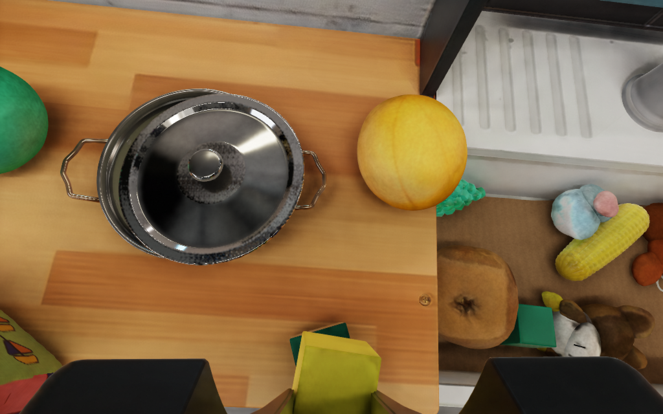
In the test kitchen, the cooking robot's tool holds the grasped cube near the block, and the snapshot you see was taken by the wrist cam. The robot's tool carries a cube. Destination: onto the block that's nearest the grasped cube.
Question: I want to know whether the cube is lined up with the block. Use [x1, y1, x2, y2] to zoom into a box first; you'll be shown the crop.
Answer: [260, 244, 430, 414]
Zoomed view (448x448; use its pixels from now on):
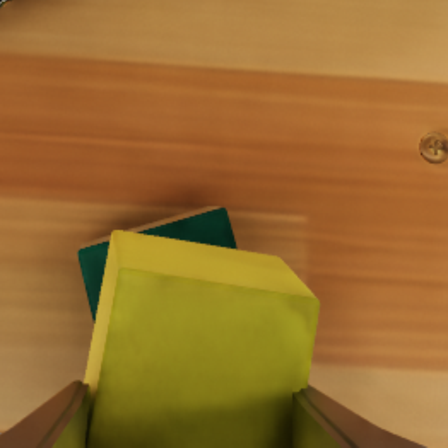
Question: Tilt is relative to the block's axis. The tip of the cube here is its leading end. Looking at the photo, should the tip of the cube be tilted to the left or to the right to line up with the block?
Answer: To the right.
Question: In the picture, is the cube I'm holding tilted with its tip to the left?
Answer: Yes
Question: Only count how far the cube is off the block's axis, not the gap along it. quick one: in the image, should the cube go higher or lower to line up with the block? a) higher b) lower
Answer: a
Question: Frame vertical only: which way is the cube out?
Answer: Toward the bottom
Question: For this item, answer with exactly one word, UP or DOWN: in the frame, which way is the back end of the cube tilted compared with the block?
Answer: DOWN
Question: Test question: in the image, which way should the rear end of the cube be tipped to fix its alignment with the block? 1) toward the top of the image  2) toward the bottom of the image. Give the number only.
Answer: 1
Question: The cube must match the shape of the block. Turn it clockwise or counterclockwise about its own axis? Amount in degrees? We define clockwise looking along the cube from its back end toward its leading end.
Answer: Counterclockwise, 24 degrees
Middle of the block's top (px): [172, 307]
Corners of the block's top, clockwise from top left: [76, 248], [227, 205], [270, 368], [113, 416]
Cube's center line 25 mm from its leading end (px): [199, 383]
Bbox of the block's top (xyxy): [76, 205, 270, 416]
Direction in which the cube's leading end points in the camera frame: [-0.11, 0.13, 0.99]
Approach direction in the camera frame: [-0.07, 0.28, 0.96]
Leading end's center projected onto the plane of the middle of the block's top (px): [176, 320]
